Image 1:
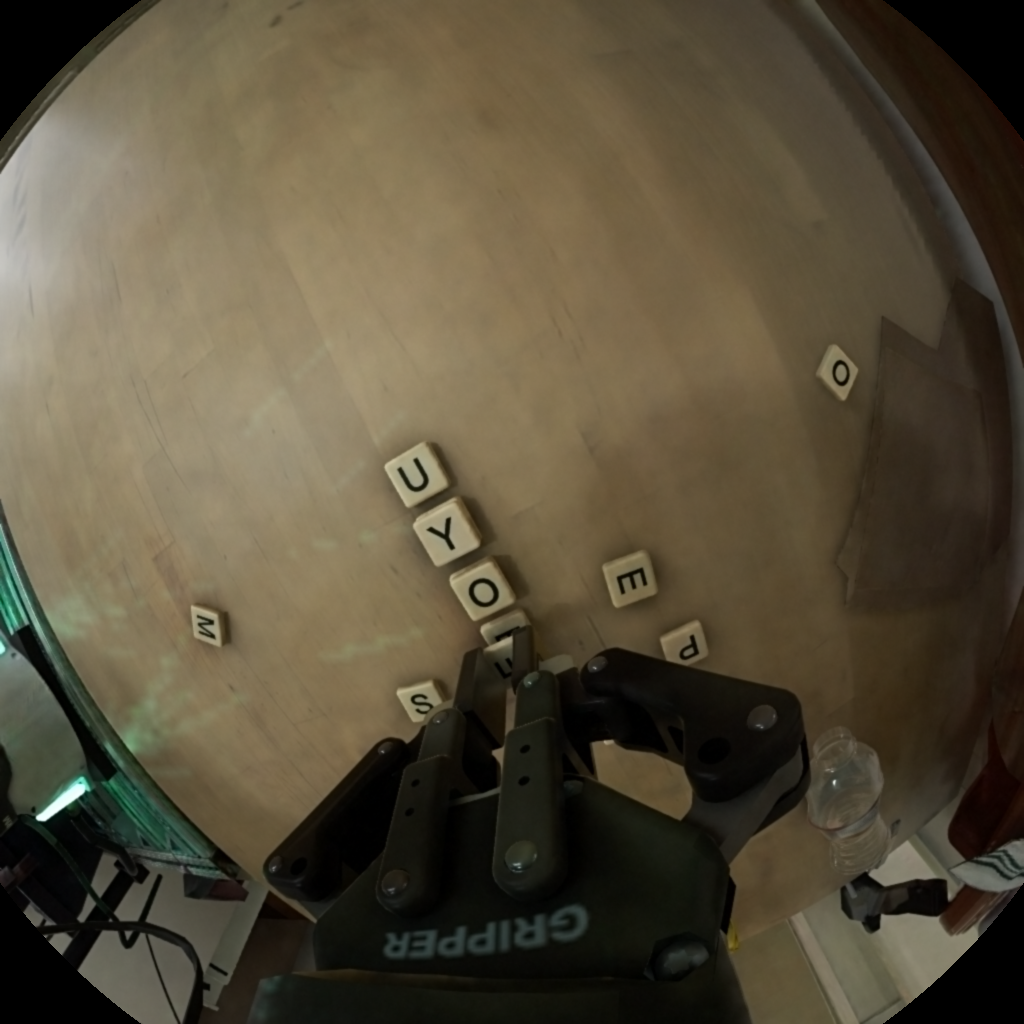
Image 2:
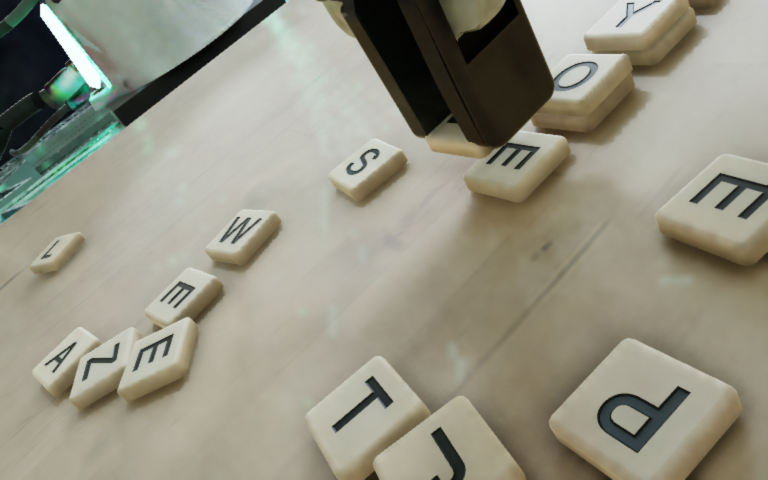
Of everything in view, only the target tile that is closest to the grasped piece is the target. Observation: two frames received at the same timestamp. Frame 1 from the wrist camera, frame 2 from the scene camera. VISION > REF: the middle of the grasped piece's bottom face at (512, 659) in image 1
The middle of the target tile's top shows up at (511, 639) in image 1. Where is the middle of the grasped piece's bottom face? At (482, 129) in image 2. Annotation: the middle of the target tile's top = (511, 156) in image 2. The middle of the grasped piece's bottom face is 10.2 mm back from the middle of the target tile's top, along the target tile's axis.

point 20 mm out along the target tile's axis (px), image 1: (511, 666)
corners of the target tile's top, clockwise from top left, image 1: (478, 630), (521, 611), (542, 648), (501, 666)
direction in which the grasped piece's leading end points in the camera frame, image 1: [0.01, -0.20, 0.98]
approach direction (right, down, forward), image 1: [0.00, -0.20, 0.98]
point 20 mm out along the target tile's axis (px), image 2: (476, 84)
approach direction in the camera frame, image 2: [0.48, 0.71, 0.52]
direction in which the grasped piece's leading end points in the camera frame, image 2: [0.48, 0.72, 0.51]
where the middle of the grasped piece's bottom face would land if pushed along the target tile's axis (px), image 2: (500, 164)
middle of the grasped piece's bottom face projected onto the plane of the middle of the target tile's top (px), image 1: (512, 646)
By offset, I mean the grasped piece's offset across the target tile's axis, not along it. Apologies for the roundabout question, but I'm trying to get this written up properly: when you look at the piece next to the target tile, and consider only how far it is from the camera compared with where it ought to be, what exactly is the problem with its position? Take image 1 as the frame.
It's too far from the camera
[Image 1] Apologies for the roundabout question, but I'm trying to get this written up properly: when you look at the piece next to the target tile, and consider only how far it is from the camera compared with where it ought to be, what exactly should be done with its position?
Move it closer to the camera
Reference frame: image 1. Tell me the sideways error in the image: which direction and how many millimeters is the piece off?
Right, 1 mm
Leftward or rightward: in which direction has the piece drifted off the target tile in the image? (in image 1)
Rightward
